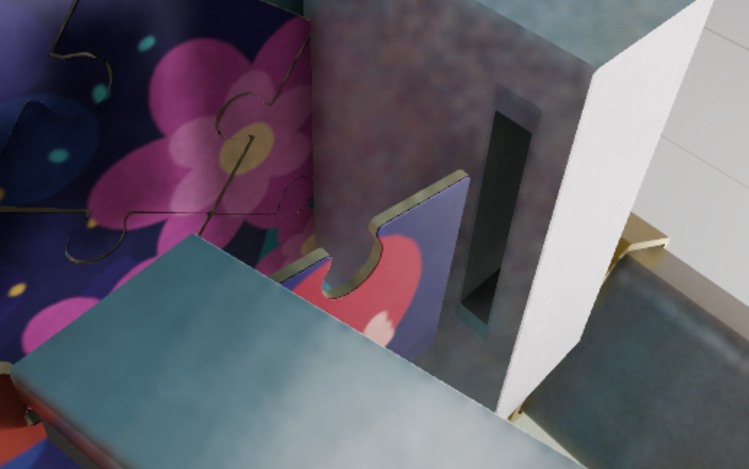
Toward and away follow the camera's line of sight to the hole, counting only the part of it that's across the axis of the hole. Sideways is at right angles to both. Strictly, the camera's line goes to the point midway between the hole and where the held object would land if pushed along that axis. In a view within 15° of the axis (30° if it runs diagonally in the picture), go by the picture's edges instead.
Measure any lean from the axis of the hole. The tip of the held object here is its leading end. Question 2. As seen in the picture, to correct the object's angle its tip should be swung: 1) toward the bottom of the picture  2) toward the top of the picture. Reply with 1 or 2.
2
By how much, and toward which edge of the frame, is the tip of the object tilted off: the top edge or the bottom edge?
5° toward the bottom edge
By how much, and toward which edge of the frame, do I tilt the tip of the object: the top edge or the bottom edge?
5° toward the top edge
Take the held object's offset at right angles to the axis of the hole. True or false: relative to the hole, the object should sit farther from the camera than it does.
False
